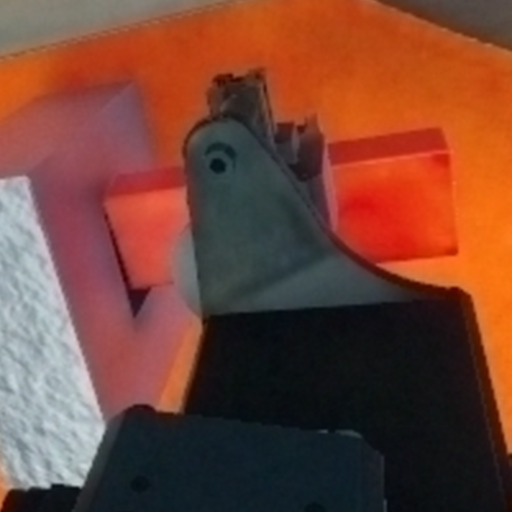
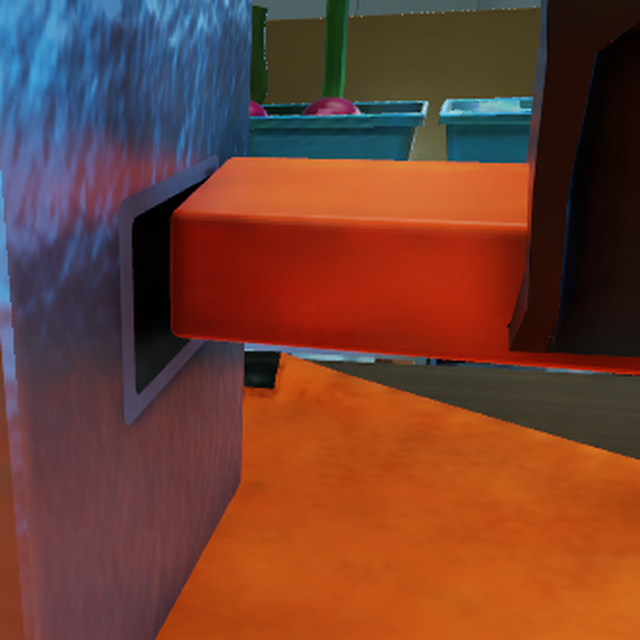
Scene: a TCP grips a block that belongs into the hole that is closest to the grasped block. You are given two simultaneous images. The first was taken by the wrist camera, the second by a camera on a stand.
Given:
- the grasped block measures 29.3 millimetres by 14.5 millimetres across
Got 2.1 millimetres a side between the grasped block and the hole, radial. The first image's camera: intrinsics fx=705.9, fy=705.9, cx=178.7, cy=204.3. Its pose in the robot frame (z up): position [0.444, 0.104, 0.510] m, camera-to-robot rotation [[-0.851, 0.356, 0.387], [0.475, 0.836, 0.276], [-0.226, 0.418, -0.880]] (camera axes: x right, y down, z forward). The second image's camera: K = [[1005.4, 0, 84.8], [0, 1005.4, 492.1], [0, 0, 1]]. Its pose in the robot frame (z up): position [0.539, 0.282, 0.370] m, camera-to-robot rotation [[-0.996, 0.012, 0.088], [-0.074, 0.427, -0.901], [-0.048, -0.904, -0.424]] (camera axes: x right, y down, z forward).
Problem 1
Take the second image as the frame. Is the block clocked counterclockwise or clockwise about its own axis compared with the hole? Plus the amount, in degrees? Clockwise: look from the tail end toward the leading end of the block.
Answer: 5° counterclockwise
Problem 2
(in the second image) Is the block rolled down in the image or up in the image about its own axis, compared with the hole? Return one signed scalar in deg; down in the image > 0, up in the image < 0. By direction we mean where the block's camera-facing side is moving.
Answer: 5
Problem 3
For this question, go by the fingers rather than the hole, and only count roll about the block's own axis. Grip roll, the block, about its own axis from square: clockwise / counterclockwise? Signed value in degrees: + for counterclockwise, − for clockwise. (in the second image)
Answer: 0
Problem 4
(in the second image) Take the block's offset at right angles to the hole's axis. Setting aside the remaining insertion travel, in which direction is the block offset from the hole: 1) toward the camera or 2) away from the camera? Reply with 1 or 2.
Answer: 2
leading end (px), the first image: [122, 232]
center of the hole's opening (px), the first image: [129, 252]
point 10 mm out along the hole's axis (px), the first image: [162, 249]
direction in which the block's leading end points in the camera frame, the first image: [-0.95, 0.13, 0.27]
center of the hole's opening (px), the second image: [177, 276]
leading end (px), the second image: [199, 241]
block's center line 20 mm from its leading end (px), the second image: [368, 249]
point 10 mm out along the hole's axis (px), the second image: [262, 279]
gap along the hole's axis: 1 mm
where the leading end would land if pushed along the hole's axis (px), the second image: [193, 241]
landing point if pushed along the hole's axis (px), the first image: [119, 232]
